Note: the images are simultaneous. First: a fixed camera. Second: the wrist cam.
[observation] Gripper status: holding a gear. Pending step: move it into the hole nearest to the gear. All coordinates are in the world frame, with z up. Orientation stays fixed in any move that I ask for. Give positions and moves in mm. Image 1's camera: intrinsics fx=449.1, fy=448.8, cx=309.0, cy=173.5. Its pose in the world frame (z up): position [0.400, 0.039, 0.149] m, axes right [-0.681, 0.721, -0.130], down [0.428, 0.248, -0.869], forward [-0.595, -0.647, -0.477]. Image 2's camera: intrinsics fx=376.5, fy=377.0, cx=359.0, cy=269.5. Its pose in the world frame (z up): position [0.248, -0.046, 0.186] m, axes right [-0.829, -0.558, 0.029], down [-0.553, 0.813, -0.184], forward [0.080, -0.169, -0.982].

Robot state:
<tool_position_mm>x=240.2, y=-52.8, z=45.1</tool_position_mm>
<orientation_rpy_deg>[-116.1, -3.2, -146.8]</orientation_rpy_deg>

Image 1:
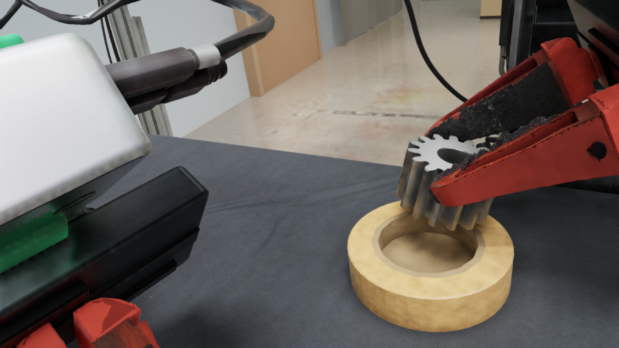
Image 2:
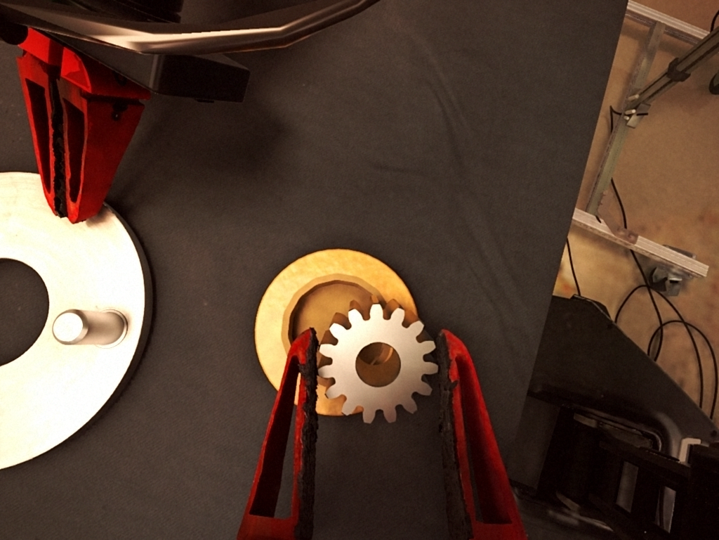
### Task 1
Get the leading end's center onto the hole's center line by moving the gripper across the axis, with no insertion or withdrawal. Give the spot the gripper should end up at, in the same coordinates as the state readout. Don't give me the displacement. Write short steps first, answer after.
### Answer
Now at x=240.2, y=-52.8, z=45.1
Move by x=17.0, y=2.4, z=0.0
x: 240.2 + 17.0 = 257.2
y: -52.8 + 2.4 = -50.4
z: 45.1 + 0.0 = 45.1
Final answer: x=257.2, y=-50.4, z=45.1
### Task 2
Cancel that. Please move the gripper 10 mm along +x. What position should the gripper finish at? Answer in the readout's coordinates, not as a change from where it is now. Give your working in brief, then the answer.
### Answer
Now at x=240.2, y=-52.8, z=45.1
Move by x=10.0, y=0.0, z=0.0
x: 240.2 + 10.0 = 250.2
y: -52.8 + 0.0 = -52.8
z: 45.1 + 0.0 = 45.1
Final answer: x=250.2, y=-52.8, z=45.1
